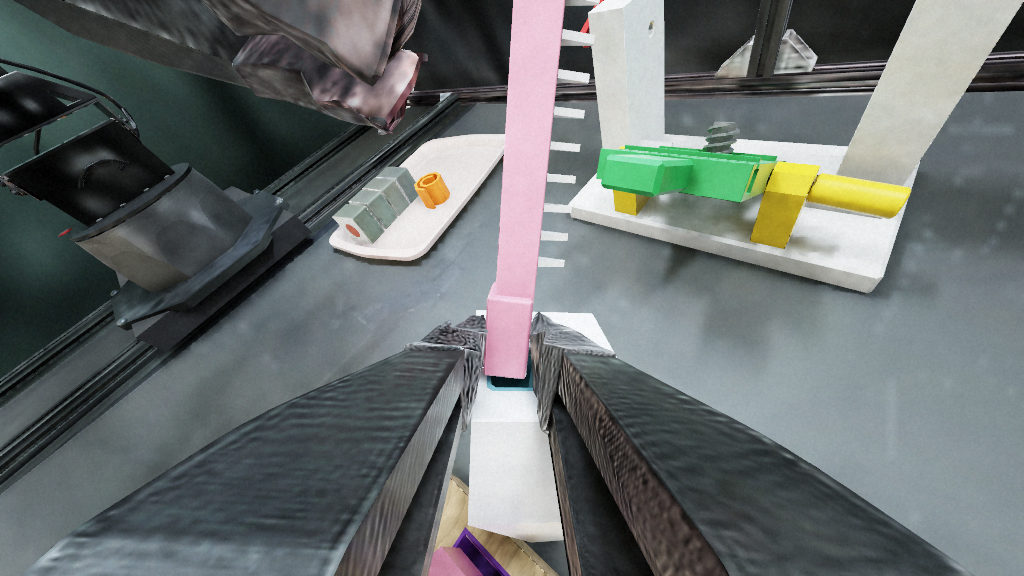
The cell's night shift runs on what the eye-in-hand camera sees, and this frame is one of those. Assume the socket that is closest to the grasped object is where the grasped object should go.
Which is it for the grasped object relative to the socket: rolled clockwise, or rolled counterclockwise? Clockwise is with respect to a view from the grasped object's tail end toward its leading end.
clockwise
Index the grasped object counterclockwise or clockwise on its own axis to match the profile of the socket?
counterclockwise
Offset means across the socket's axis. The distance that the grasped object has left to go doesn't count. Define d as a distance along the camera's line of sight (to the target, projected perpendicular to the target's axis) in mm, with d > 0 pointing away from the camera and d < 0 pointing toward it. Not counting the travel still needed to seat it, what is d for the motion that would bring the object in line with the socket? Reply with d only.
3
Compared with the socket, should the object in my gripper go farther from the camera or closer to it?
It should go farther from the camera.
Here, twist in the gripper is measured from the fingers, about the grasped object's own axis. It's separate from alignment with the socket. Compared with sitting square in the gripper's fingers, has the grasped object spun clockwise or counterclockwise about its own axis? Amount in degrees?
clockwise, 5°
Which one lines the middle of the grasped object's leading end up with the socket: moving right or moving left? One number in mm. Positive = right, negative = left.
3
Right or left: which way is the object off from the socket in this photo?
It's off to the left.
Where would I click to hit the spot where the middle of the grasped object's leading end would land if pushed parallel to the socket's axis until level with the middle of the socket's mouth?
[505, 373]
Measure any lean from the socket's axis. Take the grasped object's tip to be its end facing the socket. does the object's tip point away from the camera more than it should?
no
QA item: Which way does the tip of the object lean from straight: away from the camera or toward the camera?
The tip leans 5° toward the camera.
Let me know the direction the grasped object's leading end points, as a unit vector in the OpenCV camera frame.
[-0.07, 0.93, 0.35]
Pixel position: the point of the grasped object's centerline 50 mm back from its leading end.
[520, 190]
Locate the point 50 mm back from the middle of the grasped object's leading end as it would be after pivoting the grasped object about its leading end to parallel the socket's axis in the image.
[521, 193]
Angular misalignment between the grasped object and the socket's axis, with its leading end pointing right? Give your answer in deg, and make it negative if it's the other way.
1
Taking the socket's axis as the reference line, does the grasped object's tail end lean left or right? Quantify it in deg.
left, 1°
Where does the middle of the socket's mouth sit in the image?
[516, 367]
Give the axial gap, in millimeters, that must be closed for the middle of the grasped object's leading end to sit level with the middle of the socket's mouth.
3 mm
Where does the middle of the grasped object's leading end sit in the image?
[506, 364]
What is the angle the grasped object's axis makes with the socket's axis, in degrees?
5°
